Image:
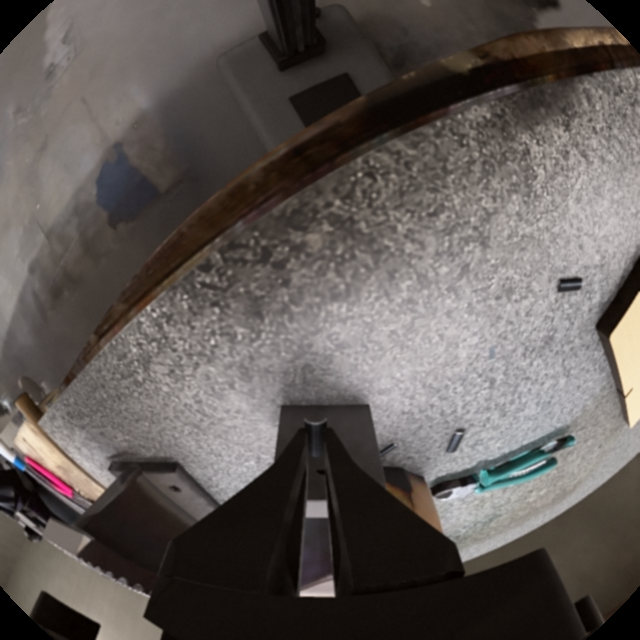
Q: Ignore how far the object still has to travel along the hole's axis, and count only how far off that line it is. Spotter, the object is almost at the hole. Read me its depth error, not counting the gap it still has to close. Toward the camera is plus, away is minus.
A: +2.5 mm

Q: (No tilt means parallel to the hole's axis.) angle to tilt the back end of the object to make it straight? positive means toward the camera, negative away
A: -4°

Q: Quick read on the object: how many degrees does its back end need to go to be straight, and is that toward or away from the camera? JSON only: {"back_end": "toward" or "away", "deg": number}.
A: {"back_end": "away", "deg": 4}

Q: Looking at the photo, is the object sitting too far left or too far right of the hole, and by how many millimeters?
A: Too far left, 3.9 mm

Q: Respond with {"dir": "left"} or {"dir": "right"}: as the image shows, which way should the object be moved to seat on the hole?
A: {"dir": "right"}
